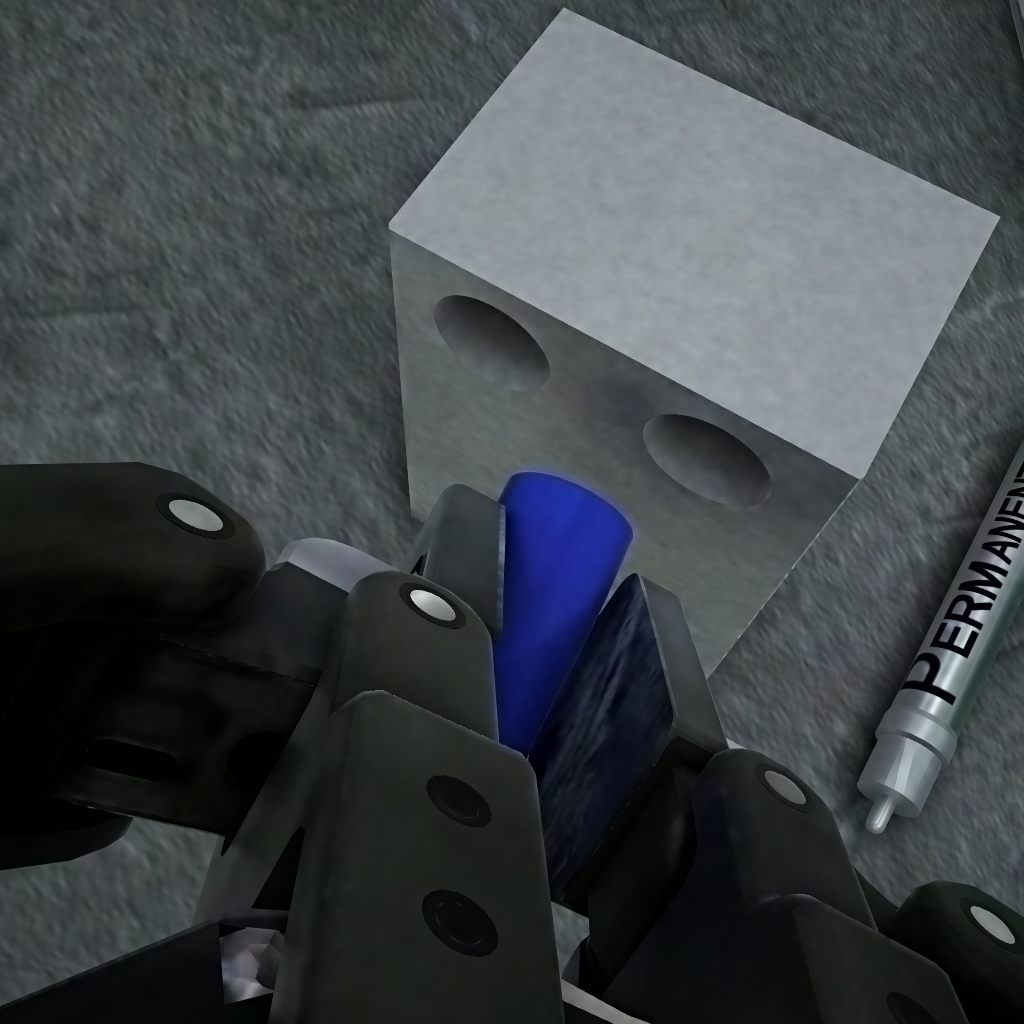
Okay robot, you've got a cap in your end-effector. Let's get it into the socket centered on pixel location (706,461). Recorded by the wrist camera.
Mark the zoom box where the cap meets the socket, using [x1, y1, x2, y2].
[310, 250, 860, 800]
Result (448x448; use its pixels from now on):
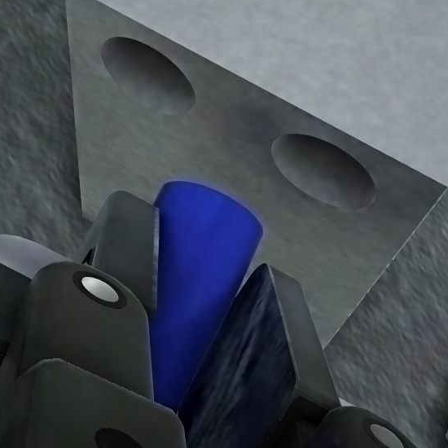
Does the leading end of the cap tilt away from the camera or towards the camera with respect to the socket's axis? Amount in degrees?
Towards, 4°
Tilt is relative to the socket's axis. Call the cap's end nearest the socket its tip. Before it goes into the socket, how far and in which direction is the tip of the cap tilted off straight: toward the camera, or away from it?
4° toward the camera
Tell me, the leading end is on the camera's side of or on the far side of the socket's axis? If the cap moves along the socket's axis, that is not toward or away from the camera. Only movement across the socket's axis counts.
Camera's side
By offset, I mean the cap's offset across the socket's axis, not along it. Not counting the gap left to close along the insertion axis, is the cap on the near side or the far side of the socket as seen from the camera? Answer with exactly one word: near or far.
near
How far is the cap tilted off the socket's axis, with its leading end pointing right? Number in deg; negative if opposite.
-6
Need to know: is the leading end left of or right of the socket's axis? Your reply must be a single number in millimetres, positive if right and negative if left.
-11.2
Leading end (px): (213, 208)
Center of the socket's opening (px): (322, 172)
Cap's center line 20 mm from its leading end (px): (155, 328)
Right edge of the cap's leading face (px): (264, 232)
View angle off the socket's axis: 61°
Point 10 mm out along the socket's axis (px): (292, 222)
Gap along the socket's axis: 16.0 mm
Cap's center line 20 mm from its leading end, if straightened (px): (143, 318)
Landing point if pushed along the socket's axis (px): (264, 128)
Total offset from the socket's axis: 11.5 mm
